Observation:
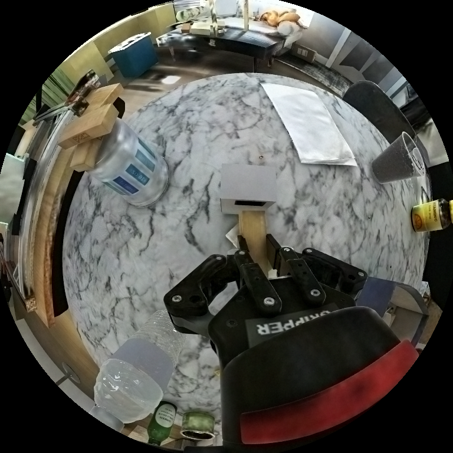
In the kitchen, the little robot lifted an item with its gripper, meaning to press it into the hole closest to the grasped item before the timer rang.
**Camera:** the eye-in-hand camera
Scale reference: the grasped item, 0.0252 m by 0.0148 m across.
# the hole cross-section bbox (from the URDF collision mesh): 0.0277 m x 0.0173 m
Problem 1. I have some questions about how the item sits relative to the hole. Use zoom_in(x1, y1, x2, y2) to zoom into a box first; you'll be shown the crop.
zoom_in(200, 190, 300, 290)
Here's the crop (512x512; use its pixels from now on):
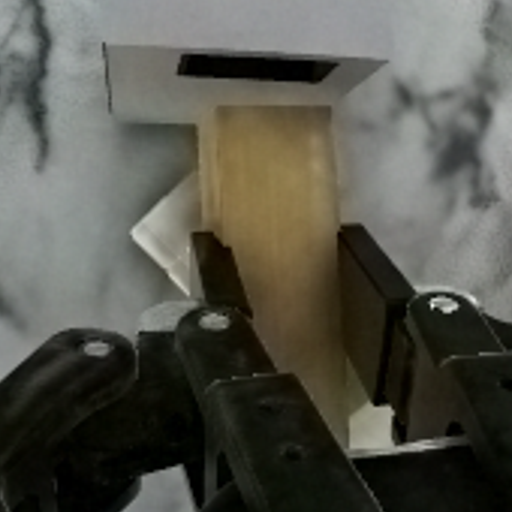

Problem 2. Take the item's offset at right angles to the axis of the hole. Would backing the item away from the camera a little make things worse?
Yes

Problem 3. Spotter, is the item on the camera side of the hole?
No

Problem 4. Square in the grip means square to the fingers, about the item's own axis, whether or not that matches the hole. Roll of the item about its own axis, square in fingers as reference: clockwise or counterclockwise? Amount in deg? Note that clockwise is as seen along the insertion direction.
clockwise, 10°

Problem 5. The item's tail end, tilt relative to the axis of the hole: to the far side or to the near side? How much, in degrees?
0°

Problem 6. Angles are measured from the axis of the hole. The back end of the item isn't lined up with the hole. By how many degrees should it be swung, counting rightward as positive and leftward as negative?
-5°

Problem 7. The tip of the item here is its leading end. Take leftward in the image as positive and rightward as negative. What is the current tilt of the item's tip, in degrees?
5°

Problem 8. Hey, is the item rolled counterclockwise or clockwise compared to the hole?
clockwise

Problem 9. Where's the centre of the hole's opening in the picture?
[255, 69]

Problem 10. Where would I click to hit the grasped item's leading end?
[263, 112]

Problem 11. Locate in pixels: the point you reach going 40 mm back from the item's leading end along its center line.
[274, 305]

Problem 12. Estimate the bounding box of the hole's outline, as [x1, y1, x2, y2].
[183, 54, 332, 82]

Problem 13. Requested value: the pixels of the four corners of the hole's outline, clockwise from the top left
[189, 54], [332, 63], [312, 82], [183, 75]

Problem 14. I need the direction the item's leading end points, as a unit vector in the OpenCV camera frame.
[-0.04, -0.99, 0.11]

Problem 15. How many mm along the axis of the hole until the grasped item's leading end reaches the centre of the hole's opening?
7.3 mm

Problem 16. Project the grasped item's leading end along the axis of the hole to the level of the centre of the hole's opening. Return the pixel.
[263, 77]
